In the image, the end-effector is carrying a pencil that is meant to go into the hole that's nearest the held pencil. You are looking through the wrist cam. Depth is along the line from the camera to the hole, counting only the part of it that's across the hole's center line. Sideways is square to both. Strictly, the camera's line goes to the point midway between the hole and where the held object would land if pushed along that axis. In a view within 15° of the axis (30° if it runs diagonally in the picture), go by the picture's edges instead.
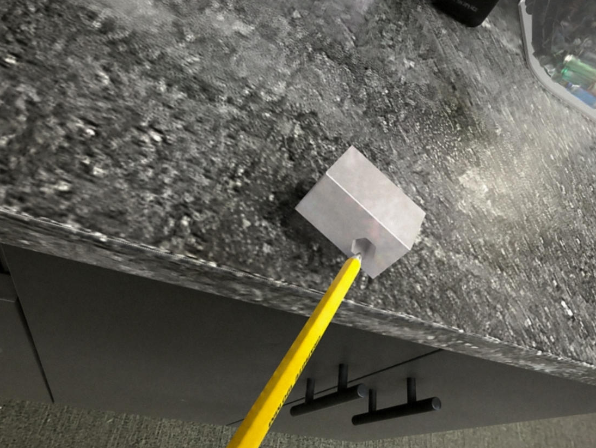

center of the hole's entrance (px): (363, 249)
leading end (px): (360, 253)
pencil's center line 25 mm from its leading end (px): (343, 281)
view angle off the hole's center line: 39°
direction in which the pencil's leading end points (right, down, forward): [0.34, -0.42, 0.84]
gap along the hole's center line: 2.1 mm
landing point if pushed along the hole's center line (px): (361, 251)
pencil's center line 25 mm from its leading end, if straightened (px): (341, 284)

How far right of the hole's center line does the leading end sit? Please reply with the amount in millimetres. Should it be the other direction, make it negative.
-0.3

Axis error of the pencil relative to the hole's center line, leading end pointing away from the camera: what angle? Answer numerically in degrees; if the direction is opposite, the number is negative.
+5

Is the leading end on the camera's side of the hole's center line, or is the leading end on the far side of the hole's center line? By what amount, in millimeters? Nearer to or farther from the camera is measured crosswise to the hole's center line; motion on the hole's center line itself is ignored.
2.0 mm to the far side

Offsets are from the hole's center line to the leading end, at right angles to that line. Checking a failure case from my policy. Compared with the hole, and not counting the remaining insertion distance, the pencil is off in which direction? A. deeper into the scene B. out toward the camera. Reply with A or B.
A
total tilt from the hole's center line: 5°
